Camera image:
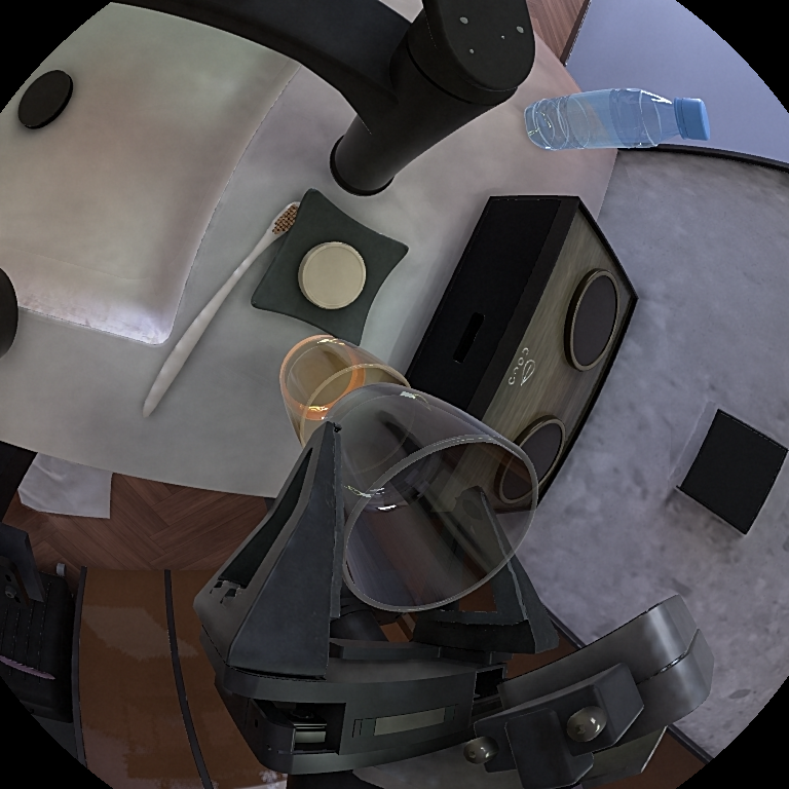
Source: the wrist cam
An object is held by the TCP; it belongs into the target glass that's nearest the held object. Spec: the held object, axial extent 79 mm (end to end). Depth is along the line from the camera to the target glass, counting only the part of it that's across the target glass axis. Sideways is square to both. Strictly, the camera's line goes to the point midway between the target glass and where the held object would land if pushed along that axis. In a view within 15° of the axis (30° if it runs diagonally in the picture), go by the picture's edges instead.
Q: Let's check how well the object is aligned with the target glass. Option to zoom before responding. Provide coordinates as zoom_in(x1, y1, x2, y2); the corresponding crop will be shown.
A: zoom_in(160, 240, 530, 610)
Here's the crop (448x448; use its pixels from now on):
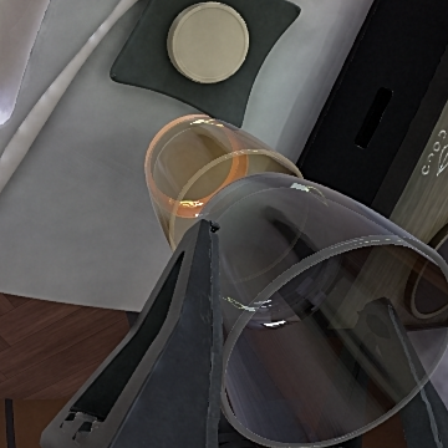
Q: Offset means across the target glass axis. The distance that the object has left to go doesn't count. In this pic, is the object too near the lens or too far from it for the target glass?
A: Too near
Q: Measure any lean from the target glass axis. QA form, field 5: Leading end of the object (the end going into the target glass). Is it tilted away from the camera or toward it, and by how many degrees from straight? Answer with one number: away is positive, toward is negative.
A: 13°
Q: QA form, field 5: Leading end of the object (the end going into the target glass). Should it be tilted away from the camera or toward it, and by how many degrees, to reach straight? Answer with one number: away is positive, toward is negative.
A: -13°
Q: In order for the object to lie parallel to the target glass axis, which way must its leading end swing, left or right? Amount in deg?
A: Left, 2°
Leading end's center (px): [262, 243]
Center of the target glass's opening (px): [244, 222]
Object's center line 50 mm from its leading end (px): [309, 306]
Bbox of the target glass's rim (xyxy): [174, 153, 305, 281]
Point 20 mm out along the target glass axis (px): [262, 244]
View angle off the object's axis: 29°
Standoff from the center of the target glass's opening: 23 mm
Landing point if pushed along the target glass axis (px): [240, 218]
